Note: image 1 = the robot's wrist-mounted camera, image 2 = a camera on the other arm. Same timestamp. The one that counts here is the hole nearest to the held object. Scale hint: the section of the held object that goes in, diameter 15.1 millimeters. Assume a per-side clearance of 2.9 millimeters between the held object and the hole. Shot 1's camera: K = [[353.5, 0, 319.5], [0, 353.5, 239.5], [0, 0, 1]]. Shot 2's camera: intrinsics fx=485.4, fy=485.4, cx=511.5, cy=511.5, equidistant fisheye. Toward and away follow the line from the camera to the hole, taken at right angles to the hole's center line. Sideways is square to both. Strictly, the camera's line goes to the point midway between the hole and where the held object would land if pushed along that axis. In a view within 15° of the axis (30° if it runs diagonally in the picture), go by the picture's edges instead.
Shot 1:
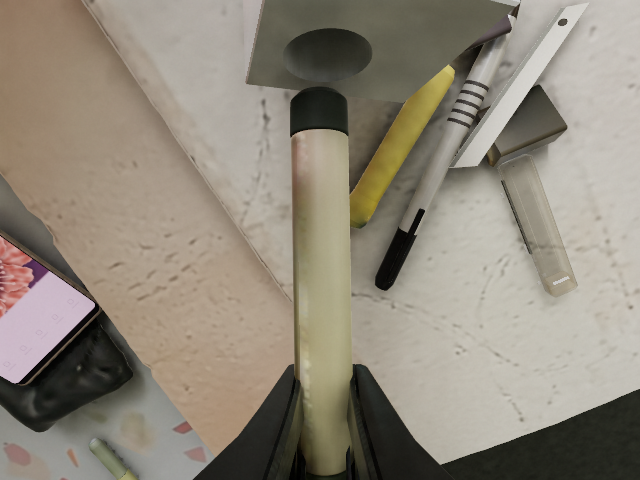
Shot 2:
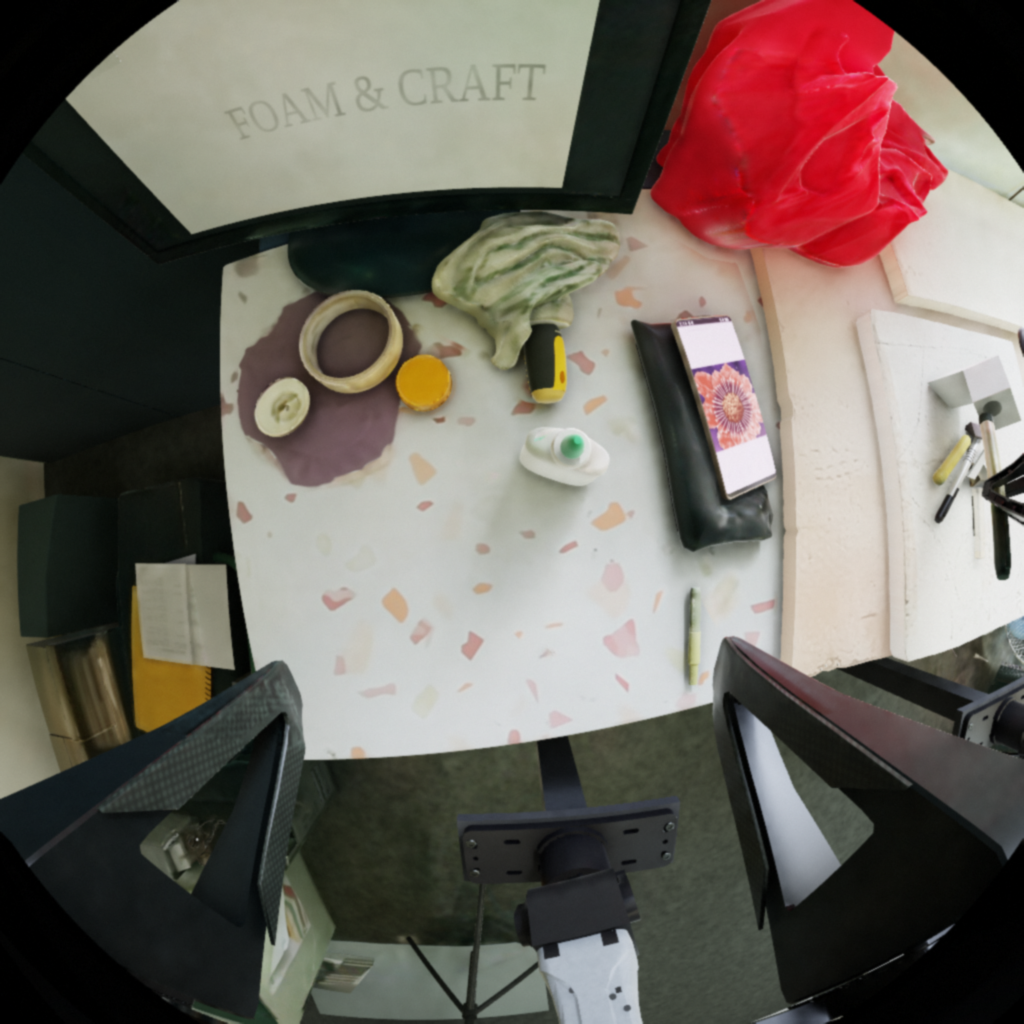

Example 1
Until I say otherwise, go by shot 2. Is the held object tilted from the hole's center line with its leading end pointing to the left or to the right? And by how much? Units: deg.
4° right

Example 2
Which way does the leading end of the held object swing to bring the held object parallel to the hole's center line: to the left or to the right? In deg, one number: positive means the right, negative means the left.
-4

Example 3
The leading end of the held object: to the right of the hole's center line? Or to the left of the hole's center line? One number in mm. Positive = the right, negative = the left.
-10

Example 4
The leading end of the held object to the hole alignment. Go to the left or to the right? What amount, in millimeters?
10 mm right

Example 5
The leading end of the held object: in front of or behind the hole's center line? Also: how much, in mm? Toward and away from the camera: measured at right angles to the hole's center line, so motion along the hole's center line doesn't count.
1 mm behind

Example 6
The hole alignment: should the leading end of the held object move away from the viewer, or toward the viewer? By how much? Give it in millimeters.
1 mm toward
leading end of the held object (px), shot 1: (318, 95)
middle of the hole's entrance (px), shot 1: (327, 58)
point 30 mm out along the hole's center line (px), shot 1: (332, 185)
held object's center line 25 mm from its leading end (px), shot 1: (320, 191)
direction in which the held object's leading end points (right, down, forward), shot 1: [-0.02, -1.00, 0.02]
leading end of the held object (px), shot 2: (985, 416)
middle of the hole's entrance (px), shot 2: (992, 408)
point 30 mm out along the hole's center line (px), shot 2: (999, 434)
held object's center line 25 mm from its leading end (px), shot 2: (989, 438)
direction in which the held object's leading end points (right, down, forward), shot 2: [0.38, -0.86, 0.35]
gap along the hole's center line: 4 mm
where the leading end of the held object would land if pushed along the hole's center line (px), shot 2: (984, 412)
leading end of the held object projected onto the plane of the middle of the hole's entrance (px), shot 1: (318, 80)

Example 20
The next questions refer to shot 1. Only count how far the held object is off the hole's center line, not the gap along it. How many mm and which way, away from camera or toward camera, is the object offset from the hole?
9 mm away from the camera.

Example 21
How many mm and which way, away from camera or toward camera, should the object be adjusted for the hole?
9 mm toward the camera.
